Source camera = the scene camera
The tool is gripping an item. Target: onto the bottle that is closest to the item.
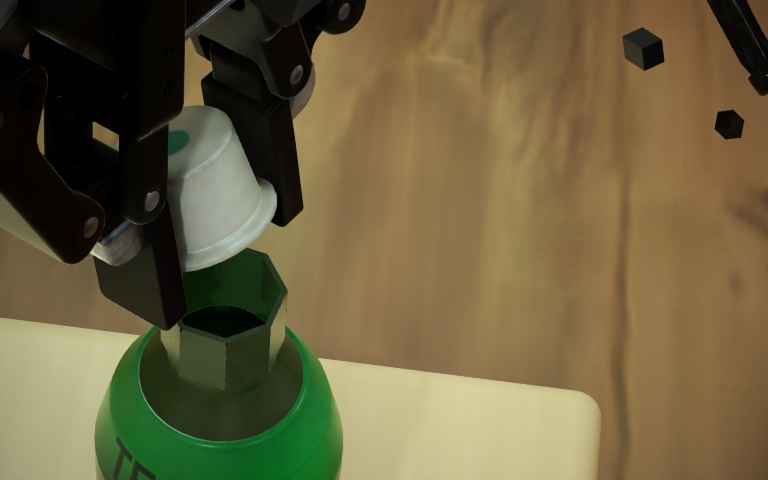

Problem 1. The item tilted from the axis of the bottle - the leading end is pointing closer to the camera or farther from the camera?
Closer
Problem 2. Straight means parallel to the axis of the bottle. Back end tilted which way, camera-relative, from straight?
Away from the camera.
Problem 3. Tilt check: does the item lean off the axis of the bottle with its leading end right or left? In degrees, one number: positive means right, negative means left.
21.0
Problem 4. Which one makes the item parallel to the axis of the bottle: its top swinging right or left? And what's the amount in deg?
Right, 21.0°
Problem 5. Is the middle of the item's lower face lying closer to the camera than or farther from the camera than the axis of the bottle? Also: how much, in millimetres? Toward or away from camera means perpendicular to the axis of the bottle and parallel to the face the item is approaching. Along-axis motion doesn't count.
Farther, 10.1 mm
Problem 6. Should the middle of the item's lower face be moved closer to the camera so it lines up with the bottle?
Yes
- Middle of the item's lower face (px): (204, 224)
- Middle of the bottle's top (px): (224, 290)
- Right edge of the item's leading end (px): (278, 202)
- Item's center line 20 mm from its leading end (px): (173, 156)
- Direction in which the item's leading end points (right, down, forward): [0.31, 0.76, 0.57]
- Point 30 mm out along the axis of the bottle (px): (226, 213)
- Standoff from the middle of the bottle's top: 12.2 mm
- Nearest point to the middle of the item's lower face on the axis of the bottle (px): (225, 260)
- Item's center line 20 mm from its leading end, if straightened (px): (204, 170)
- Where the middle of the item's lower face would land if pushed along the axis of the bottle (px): (203, 255)
